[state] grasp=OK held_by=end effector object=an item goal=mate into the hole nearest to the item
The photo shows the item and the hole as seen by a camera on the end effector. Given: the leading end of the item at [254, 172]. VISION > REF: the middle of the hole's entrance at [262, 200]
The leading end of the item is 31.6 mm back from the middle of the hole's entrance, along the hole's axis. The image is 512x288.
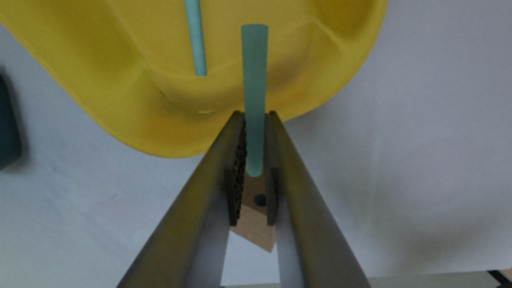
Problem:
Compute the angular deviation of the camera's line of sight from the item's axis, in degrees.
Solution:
50 degrees

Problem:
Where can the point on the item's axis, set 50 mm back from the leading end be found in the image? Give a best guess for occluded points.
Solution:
[254, 87]

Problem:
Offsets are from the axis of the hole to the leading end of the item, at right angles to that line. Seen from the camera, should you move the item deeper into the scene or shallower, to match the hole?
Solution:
Deeper

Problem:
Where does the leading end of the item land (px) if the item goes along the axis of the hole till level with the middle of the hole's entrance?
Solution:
[254, 208]

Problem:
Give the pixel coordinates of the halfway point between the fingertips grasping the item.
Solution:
[254, 133]

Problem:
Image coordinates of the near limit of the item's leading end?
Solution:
[254, 177]

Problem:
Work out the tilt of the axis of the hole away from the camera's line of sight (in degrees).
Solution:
43 degrees

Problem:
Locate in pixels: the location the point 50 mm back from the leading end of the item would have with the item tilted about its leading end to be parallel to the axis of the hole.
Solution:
[255, 87]

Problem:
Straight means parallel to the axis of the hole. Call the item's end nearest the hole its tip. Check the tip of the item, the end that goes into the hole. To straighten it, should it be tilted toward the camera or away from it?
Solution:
Toward the camera

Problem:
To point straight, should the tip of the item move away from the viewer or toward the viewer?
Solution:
toward

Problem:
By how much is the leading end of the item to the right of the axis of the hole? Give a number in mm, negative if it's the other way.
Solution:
-5.7

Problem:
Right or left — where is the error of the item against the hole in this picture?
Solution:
Left

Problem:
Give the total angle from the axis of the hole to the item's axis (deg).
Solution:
2 degrees

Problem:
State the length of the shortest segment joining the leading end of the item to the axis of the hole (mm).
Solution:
9.7 mm
